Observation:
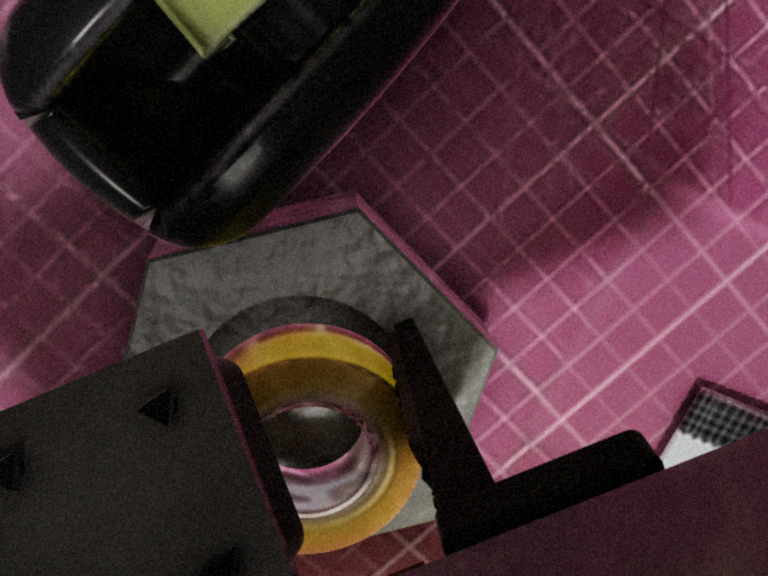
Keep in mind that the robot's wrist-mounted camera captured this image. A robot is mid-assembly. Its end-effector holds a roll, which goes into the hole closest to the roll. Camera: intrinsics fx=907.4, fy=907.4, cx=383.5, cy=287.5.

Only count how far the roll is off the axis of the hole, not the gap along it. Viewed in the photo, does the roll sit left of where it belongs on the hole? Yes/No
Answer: No
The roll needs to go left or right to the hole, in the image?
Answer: Left
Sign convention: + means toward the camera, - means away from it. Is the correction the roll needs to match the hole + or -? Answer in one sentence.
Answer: The correction is +.
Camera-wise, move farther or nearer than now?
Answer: Nearer
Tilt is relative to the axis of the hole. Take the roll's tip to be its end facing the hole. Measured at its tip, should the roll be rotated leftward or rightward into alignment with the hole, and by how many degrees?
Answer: Rightward, 2°
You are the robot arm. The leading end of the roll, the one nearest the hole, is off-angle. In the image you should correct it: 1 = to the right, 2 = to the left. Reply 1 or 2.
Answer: 1
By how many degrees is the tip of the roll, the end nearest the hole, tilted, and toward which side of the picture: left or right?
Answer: 2° to the left
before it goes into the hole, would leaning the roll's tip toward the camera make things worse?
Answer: yes
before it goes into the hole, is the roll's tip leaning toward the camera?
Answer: yes
